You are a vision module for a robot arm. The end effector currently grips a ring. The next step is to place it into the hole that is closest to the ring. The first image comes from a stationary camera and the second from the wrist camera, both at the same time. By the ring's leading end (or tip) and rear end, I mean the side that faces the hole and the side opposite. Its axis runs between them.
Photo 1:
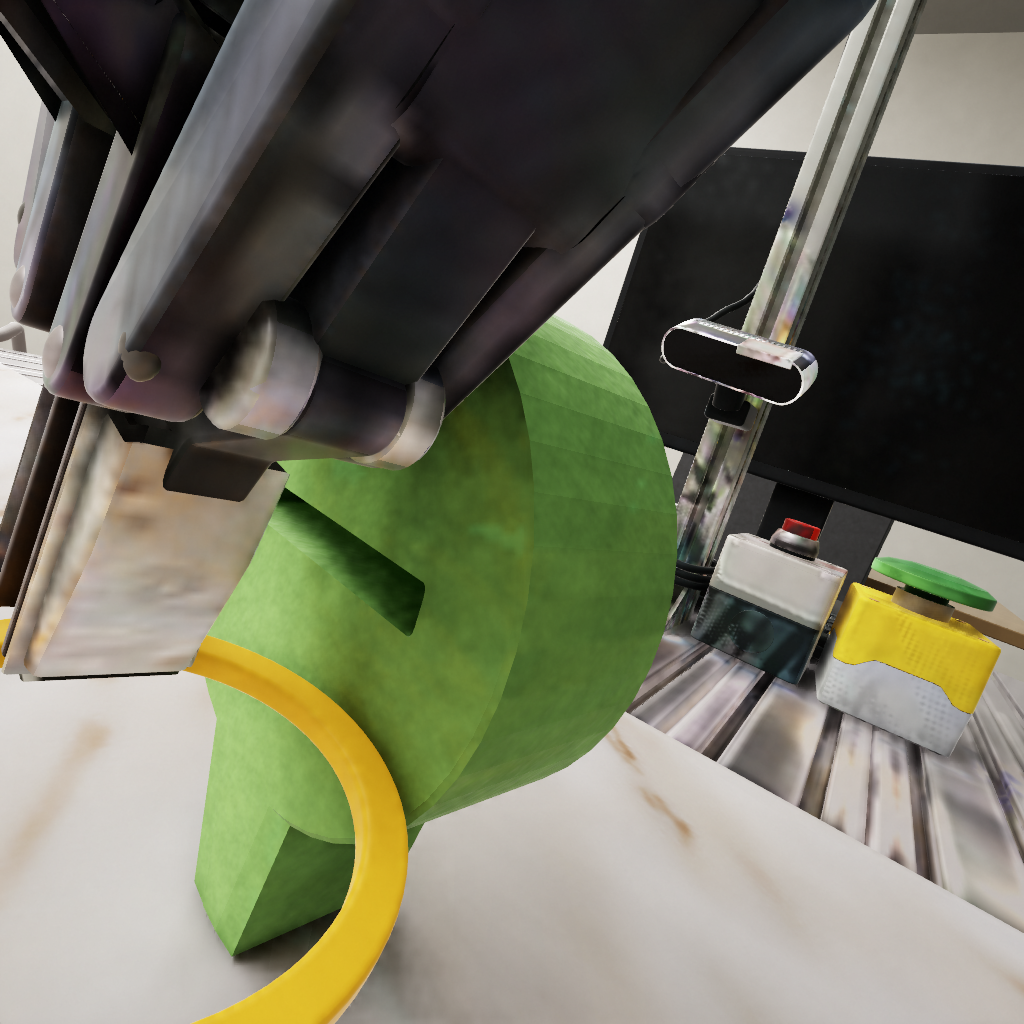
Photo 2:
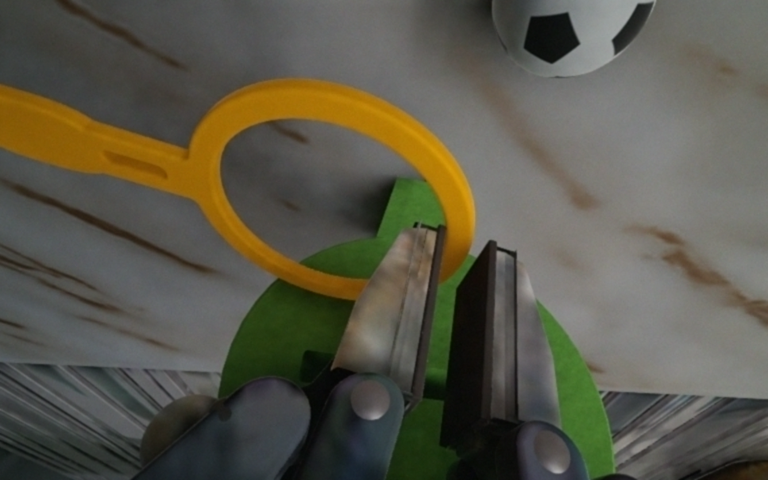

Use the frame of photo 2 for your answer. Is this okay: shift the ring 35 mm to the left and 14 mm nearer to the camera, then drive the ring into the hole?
No. That move goes the wrong way. Swing the ring's rear end 5° further from the camera, pivoting on its leading end. Roll it 8° anticlockwise, as seen from its rear end. Move the ring 35 mm to the right and 14 mm nearer to the camera. Then guide it straight in.
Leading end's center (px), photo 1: (369, 753)
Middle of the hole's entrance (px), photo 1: (310, 531)
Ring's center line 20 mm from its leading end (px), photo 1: (233, 776)
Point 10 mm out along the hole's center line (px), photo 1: (252, 527)
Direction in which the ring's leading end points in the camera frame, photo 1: [0.64, 0.16, 0.75]
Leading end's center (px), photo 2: (319, 288)
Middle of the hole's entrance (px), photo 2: (427, 382)
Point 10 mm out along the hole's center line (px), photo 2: (439, 365)
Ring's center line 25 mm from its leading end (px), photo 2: (327, 233)
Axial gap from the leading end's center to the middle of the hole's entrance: 0 mm
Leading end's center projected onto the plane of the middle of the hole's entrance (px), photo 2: (319, 289)
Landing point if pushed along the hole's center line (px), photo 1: (372, 753)
